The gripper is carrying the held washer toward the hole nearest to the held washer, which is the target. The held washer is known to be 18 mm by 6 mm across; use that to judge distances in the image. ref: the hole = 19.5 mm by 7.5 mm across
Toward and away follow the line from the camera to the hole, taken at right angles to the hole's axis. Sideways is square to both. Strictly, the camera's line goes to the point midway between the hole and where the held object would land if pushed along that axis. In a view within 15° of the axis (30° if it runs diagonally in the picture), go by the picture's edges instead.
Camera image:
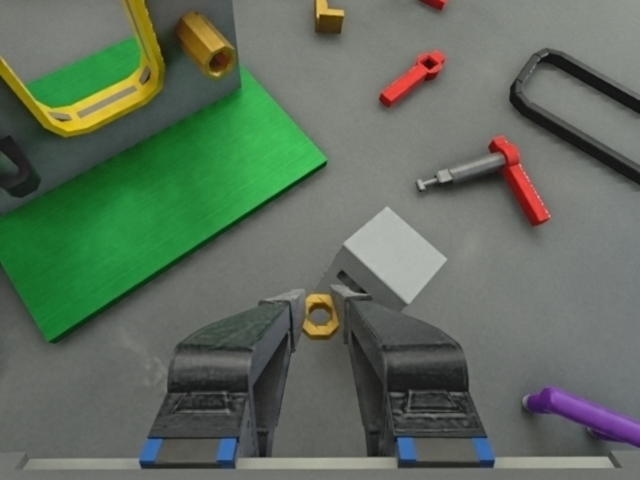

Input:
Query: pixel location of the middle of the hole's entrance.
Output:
(353, 287)
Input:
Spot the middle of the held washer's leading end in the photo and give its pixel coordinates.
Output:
(334, 302)
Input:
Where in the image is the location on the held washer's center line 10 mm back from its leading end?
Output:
(318, 318)
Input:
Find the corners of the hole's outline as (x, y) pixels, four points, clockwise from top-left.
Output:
(341, 268), (373, 298), (366, 306), (335, 276)
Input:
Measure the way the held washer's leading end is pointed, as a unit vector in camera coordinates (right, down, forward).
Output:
[0.70, -0.60, 0.39]
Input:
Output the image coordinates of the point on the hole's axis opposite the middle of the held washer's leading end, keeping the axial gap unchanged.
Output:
(333, 307)
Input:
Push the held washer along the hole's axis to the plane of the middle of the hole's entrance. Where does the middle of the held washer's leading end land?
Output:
(355, 282)
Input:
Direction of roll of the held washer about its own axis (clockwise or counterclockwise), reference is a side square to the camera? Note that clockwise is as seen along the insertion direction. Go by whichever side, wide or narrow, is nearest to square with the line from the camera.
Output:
counterclockwise
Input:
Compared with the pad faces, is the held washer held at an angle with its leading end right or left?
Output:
right
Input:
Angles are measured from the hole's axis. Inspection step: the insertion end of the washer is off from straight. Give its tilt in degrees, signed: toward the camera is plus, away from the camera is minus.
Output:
13.3°
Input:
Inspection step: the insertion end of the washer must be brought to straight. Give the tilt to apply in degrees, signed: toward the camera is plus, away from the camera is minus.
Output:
-13.3°
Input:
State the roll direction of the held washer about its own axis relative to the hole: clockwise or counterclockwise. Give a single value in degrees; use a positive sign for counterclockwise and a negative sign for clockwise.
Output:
12.3
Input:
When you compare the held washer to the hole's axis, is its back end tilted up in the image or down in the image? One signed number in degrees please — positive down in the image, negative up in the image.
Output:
0.0
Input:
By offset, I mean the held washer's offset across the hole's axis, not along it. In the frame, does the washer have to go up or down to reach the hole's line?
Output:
It has to go down in the frame.
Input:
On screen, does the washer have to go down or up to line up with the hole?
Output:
Down
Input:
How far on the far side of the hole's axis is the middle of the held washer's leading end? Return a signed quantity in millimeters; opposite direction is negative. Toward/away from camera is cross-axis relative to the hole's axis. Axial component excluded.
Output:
-3
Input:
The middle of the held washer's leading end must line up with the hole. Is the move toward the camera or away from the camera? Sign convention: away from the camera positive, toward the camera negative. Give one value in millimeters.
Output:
3
